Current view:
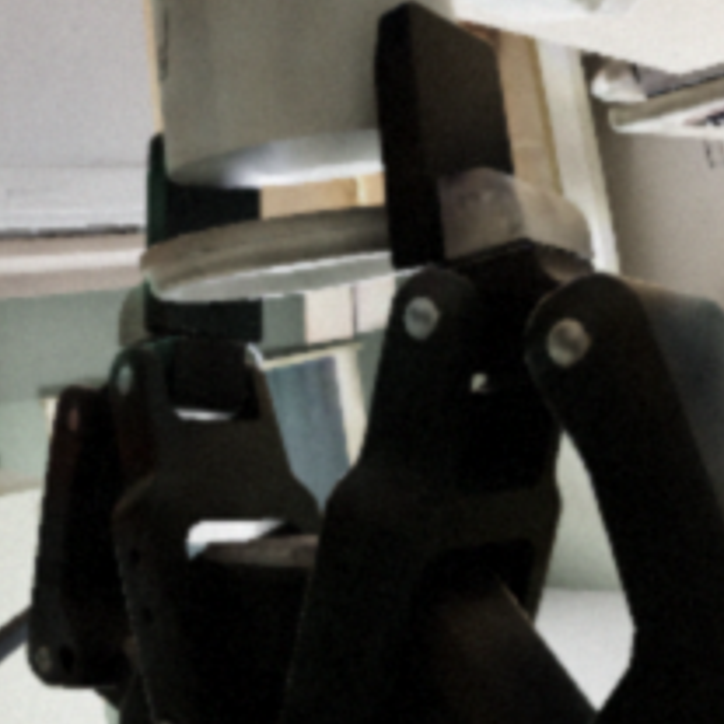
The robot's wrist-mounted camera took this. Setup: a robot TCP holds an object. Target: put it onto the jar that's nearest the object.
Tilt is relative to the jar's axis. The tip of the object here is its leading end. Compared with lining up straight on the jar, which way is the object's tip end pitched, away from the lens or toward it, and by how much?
Away from the lens, 4.8°
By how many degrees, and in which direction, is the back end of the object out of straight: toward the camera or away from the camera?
4.8°, toward the camera
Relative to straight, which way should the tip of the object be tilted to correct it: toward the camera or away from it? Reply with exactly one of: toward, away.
toward
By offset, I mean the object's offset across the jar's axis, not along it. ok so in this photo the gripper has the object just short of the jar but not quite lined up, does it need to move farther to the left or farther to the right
farther to the right
